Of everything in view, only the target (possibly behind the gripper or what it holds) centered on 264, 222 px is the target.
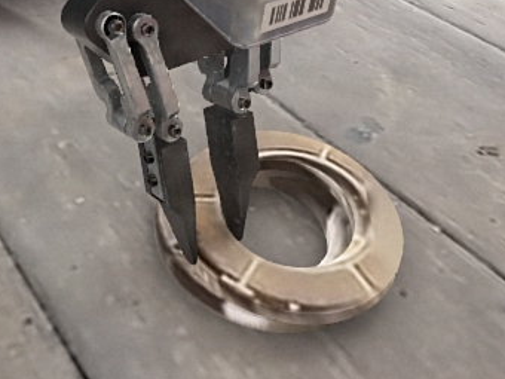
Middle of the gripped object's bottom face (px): (284, 219)
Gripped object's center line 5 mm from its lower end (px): (286, 211)
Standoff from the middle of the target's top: 5.5 mm
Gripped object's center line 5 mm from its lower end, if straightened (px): (286, 211)
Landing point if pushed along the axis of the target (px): (282, 228)
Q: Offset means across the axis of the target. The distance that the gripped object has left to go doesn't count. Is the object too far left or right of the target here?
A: right
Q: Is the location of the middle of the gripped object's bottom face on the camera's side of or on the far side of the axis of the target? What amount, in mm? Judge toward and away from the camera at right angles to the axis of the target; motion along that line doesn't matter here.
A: Camera's side, 0.2 mm
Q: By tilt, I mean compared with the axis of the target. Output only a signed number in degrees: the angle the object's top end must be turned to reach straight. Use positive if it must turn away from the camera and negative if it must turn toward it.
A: 4
